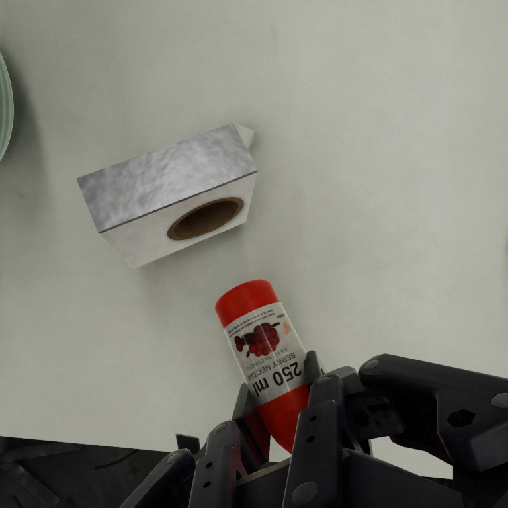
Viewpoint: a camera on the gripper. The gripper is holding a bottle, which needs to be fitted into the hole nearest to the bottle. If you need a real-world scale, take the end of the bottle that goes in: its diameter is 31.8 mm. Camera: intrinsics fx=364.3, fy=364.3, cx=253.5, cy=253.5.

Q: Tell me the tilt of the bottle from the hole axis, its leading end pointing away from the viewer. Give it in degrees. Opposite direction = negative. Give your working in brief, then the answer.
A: If it were straight, the bottle would be seen about 83° from end-on
It's seen about 75° from end-on
Its rear end leans 83 - 75 = 8° toward the viewer, so its leading end points away from the viewer
Answer: +8
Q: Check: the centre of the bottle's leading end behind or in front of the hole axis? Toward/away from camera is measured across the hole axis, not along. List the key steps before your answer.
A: Leading end at (240, 291), hole at (206, 219)
Gap along the axis ≈ 35.0 mm
Pushed straight in, it lands at (212, 232)
Its miss has a component of 14.3 px away from the viewer
Scale that way ≈ 0.62 px/mm
Offset = 14.3 / 0.62 = 23.1 mm
Answer: Behind
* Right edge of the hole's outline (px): (238, 205)
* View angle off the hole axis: 71°
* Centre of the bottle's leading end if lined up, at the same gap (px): (237, 286)
